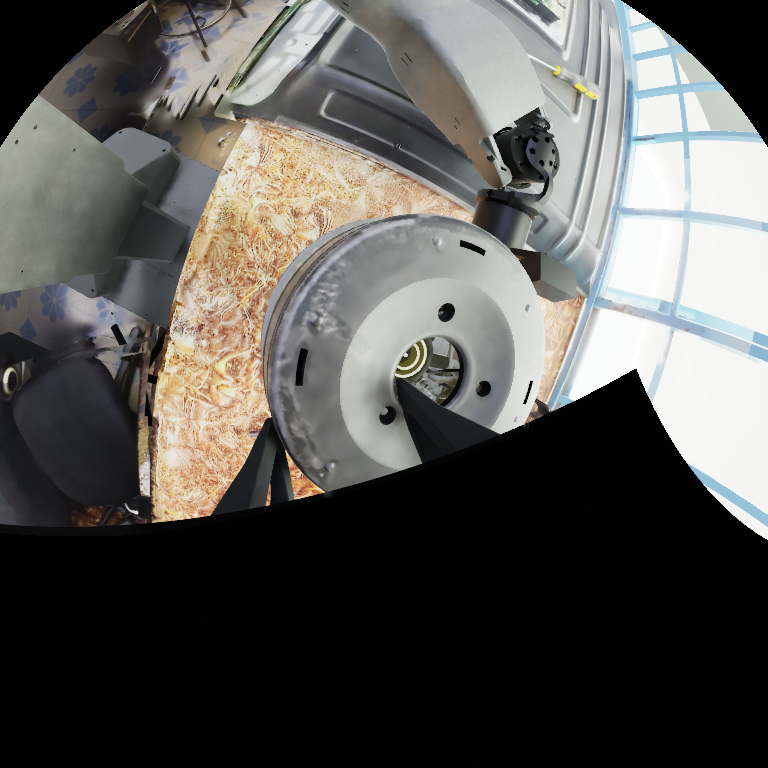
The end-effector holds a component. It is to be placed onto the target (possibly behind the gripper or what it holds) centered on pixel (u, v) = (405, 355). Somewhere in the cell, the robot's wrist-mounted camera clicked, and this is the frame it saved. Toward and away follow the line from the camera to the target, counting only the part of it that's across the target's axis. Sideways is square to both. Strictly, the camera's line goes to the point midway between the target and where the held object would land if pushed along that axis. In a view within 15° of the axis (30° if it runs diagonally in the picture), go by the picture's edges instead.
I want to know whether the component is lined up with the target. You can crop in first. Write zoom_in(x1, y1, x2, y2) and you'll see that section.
zoom_in(260, 160, 720, 620)
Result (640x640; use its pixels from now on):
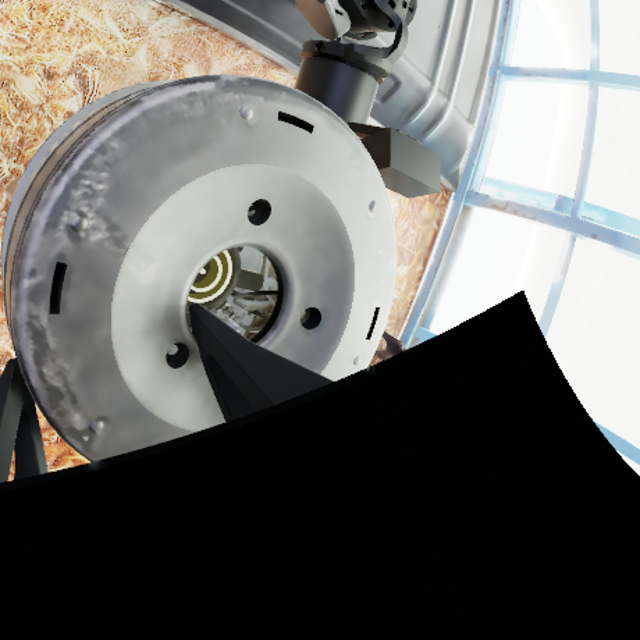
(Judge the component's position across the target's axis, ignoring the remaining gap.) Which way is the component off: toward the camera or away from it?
Away from the camera, 4.3 mm.
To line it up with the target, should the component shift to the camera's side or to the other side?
the camera's side
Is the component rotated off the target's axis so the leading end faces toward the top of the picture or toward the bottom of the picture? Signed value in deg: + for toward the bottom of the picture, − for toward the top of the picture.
1
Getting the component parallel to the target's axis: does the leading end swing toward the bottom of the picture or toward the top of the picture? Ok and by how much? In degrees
1° up
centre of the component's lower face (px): (211, 285)
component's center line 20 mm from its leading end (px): (236, 300)
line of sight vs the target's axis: 29°
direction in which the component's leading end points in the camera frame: [-0.37, -0.32, 0.88]
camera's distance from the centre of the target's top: 16.8 cm
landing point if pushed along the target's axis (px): (206, 282)
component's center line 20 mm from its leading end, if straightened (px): (236, 302)
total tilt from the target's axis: 1°
